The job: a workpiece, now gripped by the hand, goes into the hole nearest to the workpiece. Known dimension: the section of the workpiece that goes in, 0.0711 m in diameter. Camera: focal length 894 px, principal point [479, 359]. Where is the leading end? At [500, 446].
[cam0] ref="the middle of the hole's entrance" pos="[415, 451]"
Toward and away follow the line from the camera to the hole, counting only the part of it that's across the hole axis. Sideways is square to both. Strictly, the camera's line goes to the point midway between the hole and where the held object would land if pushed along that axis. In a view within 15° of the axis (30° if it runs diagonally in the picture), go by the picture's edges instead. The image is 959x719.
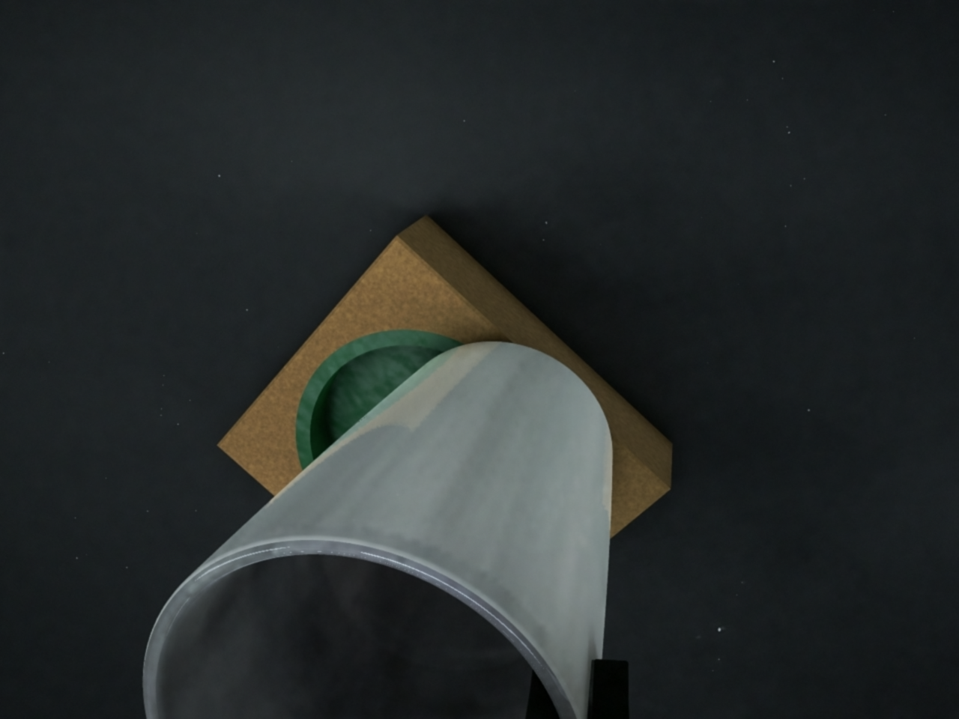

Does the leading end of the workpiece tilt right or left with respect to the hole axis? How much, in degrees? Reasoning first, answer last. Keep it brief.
Leading end at [500, 446]
50 mm back along its center line: [460, 527]
If it were straight, that would be at [462, 528]
The difference has a component of 2.1 px left
At about 3.89 px/mm, that's 2.1 / 3.89 = 0.5 mm
Its back end leans asin(0.5 / 50) = 1° that way, so its leading end points right
=> right, 1 deg
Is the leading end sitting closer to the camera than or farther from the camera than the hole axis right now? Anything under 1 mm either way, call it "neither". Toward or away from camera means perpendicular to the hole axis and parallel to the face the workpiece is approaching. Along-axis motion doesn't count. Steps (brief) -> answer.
Leading end at [500, 446], hole at [415, 451]
Gap along the axis ≈ 2.6 mm
Pushed straight in, it lands at [501, 442]
Its miss has a component of 49.8 px closer to the camera
Scale that way ≈ 2.78 px/mm
Offset = 49.8 / 2.78 = 17.9 mm
=> closer
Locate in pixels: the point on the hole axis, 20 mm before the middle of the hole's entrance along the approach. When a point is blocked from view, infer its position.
[397, 479]
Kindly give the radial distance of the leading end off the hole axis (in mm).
28.7 mm
